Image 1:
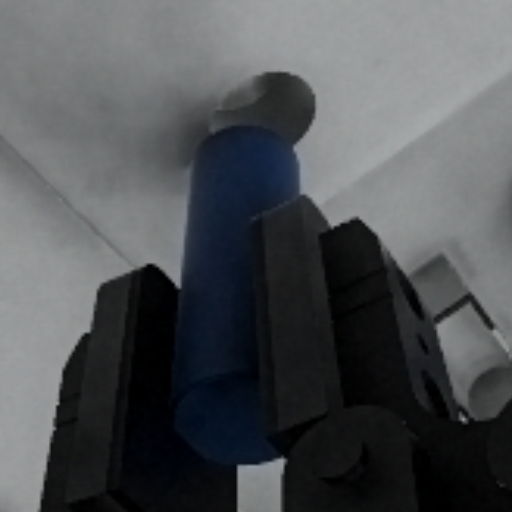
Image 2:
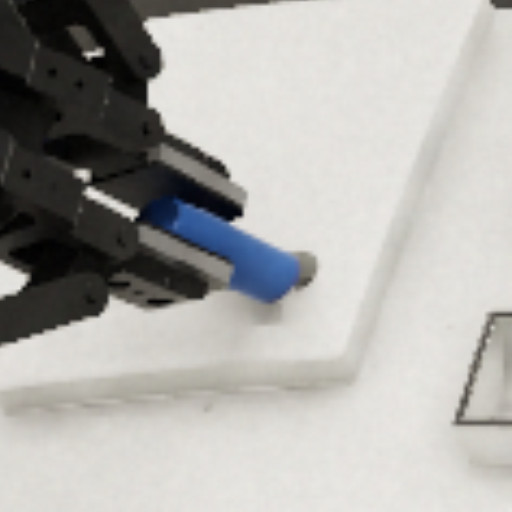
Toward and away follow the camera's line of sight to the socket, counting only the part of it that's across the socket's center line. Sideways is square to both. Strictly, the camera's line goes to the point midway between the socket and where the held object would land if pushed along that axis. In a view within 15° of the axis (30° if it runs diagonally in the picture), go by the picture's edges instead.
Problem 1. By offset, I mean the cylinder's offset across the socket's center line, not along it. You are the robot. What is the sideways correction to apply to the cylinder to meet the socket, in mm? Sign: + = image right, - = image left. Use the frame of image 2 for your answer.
+3.1 mm
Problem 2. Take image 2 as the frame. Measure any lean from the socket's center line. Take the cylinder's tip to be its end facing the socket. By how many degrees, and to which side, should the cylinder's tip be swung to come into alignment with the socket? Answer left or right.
21 degrees, left
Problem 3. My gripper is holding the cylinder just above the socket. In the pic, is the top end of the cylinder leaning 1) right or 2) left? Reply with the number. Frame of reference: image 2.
2
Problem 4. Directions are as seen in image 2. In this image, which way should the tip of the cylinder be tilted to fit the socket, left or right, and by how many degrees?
Left, 21 degrees
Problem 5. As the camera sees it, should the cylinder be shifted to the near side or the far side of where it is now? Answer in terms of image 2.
the far side
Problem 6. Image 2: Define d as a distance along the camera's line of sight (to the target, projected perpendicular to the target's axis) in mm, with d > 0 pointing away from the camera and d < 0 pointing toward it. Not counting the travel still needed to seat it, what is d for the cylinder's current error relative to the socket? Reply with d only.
-5.4
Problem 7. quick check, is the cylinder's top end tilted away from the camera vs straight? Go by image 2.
no
